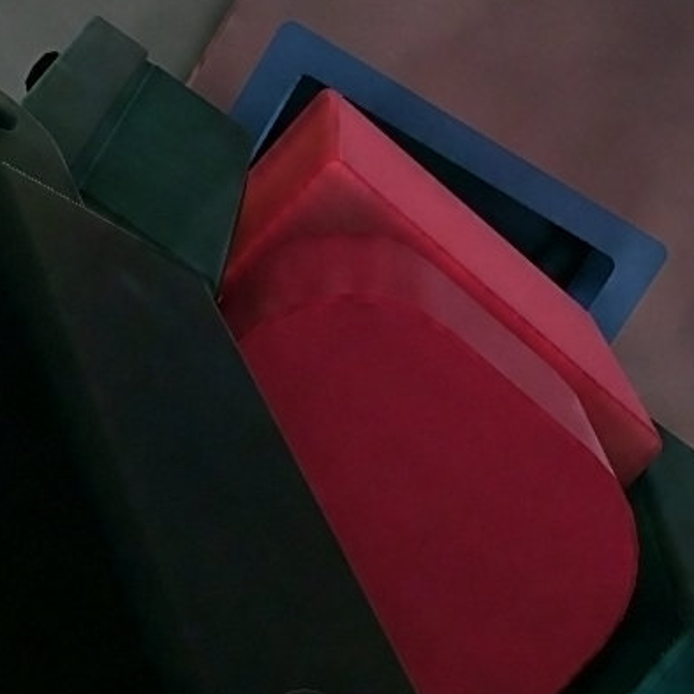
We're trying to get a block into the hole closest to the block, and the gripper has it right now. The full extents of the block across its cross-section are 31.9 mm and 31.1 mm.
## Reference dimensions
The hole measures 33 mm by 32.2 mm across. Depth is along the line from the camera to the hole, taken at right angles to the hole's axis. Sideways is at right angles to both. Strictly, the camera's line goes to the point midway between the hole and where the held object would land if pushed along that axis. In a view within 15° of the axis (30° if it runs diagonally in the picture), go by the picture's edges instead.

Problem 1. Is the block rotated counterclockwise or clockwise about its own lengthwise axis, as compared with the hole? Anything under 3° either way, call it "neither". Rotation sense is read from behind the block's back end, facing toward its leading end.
Clockwise
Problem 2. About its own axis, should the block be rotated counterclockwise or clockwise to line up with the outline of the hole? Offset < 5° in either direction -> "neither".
Counterclockwise
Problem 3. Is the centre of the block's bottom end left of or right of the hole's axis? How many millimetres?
1.4 mm left
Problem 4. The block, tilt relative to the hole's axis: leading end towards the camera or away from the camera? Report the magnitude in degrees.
6° away
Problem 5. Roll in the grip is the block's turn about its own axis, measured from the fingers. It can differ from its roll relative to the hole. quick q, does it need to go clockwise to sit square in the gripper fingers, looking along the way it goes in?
no
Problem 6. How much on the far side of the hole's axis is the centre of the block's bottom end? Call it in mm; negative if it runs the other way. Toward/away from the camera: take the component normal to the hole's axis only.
0.7
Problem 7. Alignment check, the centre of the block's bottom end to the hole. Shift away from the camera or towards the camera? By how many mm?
0.7 mm towards
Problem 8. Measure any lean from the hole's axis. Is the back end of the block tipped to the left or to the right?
right
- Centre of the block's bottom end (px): (340, 340)
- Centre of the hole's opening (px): (364, 321)
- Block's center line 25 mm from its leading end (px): (346, 419)
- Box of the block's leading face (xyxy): [80, 83, 597, 586]
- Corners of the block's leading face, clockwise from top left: (327, 83), (597, 320), (353, 586), (80, 361)
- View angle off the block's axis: 14°
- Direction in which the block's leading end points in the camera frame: [-0.07, -0.20, 0.98]
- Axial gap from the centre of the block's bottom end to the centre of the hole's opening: 5.0 mm
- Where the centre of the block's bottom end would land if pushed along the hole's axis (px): (347, 324)
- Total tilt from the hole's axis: 8°
